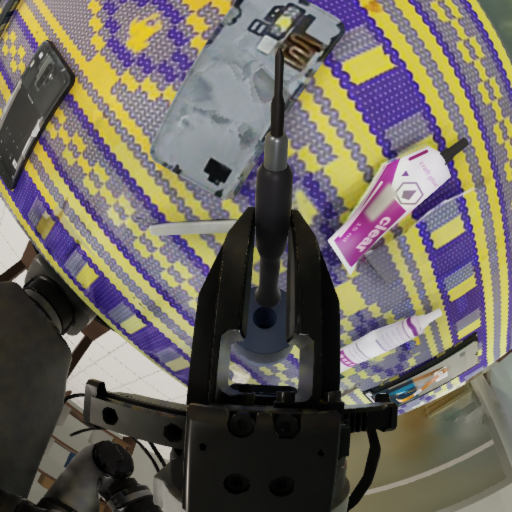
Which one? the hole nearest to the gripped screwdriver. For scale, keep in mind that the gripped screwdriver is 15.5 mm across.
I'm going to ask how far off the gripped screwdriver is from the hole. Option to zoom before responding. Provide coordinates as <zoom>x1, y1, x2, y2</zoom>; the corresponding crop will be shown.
<zoom>240, 220, 350, 330</zoom>
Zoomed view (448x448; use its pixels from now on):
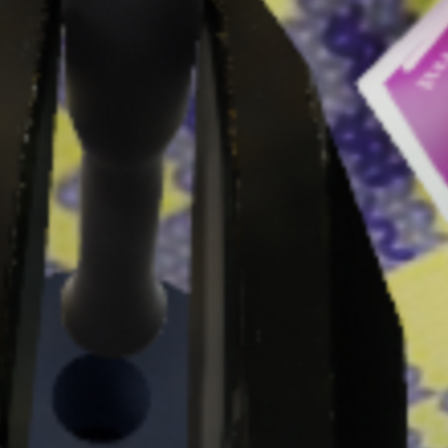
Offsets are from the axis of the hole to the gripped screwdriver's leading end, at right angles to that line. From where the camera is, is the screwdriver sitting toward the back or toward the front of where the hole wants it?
back
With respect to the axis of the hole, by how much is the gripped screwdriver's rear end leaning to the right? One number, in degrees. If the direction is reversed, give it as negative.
-1
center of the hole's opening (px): [101, 397]
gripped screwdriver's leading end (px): [113, 313]
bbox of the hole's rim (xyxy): [51, 352, 150, 443]
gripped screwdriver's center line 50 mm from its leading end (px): [126, 97]
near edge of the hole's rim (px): [96, 443]
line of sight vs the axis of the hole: 24 deg
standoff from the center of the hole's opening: 21.2 mm
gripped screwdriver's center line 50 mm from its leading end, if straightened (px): [132, 96]
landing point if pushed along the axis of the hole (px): [107, 373]
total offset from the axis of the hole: 4.5 mm
